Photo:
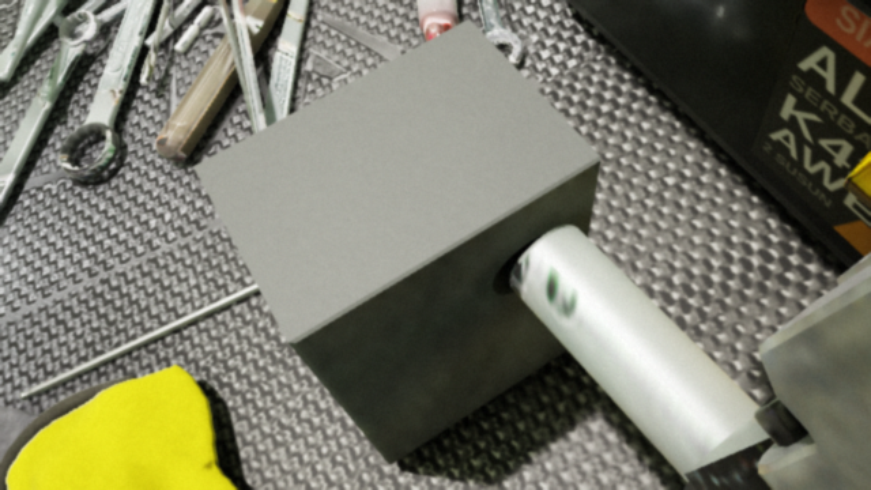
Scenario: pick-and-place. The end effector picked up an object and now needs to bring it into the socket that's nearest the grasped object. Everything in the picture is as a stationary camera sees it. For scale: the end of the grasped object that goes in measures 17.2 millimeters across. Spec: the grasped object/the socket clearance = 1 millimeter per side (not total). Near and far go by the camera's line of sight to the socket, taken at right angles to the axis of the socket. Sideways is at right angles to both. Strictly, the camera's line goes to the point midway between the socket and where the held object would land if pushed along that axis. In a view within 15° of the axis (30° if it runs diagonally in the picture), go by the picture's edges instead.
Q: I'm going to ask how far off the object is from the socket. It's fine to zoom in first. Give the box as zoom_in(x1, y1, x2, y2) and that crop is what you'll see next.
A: zoom_in(400, 100, 790, 490)
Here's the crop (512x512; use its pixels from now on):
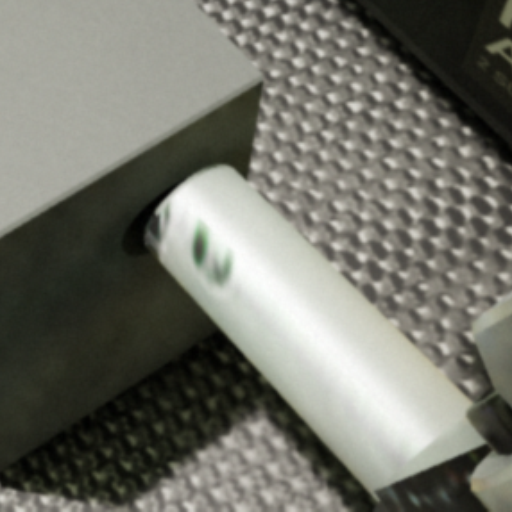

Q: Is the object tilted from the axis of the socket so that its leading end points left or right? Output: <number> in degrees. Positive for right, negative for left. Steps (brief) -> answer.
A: Leading end at [185, 204]
30 mm back along its center line: [334, 358]
If it were straight, that would be at [319, 368]
The difference has a component of 17.7 px right
At about 7.57 px/mm, that's 17.7 / 7.57 = 2.3 mm
Its rear end leans asin(2.3 / 30) = 4° that way, so its leading end points left
Final answer: -4

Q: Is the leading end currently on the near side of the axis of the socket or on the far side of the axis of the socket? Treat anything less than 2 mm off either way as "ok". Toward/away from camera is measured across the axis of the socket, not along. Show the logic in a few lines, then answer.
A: Leading end at [185, 204], socket at [173, 214]
Gap along the axis ≈ 1.6 mm
Pushed straight in, it lands at [179, 196]
Its miss has a component of 10.8 px to the near side
Scale that way ≈ 2.48 px/mm
Offset = 10.8 / 2.48 = 4.4 mm
Final answer: near side

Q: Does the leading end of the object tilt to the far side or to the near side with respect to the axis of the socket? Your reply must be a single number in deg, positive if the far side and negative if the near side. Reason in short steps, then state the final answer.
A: Leading end at [185, 204]
30 mm back along its center line: [334, 358]
If it were straight, that would be at [319, 368]
The difference has a component of 1.7 px to the far side
At about 1.24 px/mm, that's 1.7 / 1.24 = 1.4 mm
Its rear end leans asin(1.4 / 30) = 3° that way, so its leading end points to the near side
Final answer: -3

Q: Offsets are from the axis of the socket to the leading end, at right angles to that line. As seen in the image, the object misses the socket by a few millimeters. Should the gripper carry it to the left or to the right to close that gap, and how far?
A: To the left, 2.4 mm

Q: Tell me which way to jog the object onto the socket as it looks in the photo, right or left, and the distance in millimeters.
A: Left, 2.4 millimeters
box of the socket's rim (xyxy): [121, 170, 224, 256]
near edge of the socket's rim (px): [157, 196]
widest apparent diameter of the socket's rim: 125 px
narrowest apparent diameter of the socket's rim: 46 px
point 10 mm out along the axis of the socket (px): [213, 264]
